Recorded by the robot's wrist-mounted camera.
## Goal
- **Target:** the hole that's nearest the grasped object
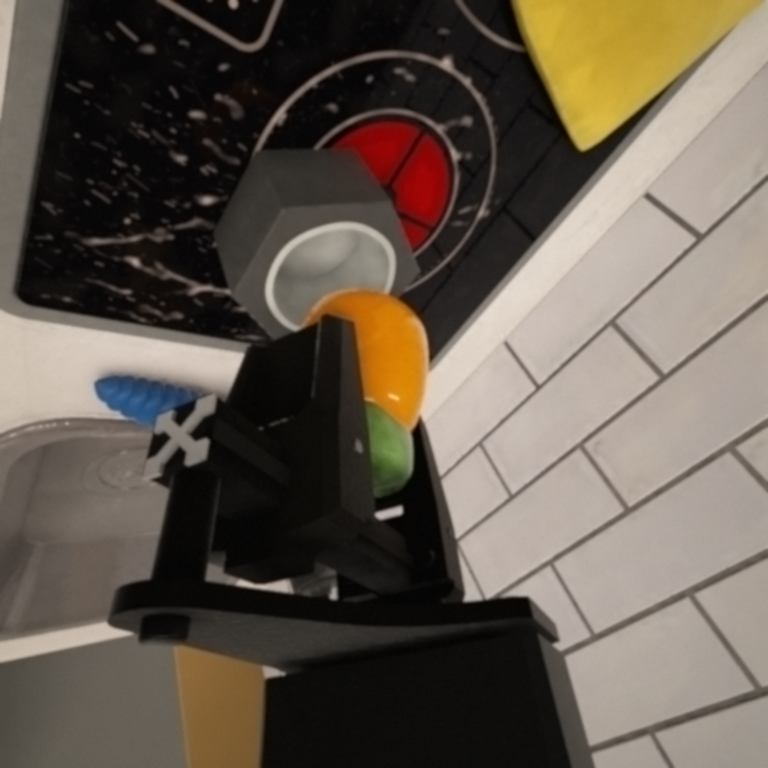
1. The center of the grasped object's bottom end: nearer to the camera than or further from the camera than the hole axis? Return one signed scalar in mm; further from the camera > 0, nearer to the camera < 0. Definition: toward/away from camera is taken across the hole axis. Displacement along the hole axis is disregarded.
-2.1
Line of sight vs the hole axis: 43°
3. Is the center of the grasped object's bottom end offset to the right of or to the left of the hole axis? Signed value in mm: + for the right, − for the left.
+3.8
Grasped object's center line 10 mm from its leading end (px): [361, 349]
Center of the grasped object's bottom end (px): [366, 321]
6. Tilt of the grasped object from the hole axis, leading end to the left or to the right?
Right
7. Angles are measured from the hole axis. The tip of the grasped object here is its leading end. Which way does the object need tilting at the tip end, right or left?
Left
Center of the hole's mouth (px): [333, 283]
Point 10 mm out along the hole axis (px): [343, 304]
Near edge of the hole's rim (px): [308, 237]
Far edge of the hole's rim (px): [352, 321]
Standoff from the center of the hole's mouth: 22.3 mm
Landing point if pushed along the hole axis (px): [341, 273]
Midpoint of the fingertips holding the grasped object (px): [345, 380]
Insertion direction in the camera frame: [-0.37, -0.74, 0.56]
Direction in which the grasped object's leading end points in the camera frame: [0.11, -0.85, 0.52]
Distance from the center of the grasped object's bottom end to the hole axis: 4.4 mm
